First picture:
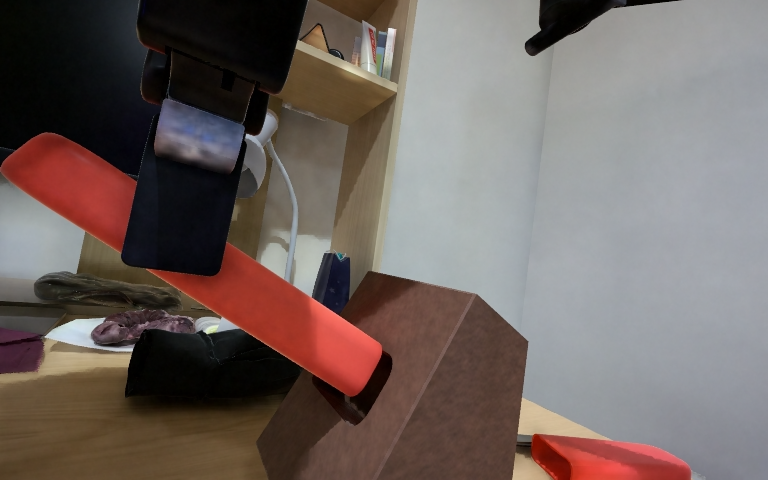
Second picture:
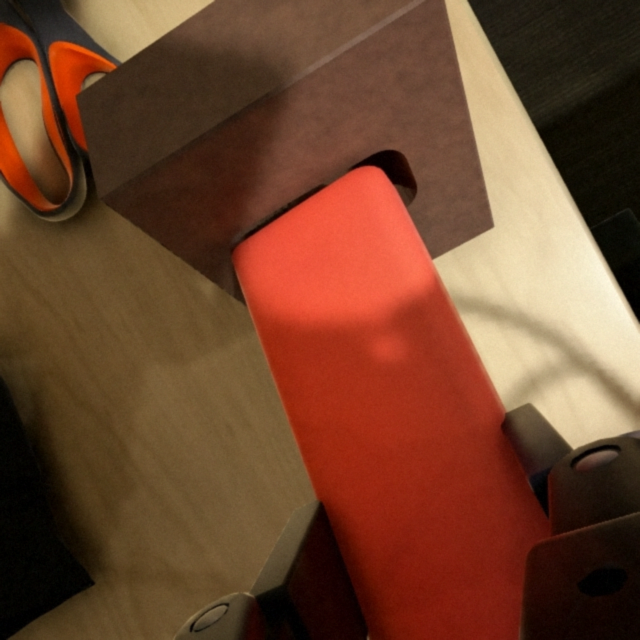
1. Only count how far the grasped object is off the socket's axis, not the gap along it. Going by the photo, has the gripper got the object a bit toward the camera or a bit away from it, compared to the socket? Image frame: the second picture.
A bit toward the camera, 2.3 mm.
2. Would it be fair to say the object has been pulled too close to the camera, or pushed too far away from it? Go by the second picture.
pulled
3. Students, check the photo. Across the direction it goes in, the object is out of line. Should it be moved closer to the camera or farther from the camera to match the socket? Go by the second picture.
Farther
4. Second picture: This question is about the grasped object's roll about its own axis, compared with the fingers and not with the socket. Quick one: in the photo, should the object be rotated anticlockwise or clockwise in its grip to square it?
It should be rotated clockwise in its grip.
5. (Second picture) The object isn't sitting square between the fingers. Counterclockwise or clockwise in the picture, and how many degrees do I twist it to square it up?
Clockwise, 7°
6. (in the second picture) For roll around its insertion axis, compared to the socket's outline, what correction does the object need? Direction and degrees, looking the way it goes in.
Clockwise 6°
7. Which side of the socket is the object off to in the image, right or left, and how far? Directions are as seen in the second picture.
Left, 3.1 mm
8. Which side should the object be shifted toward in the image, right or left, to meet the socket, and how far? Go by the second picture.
Right, 3.1 mm
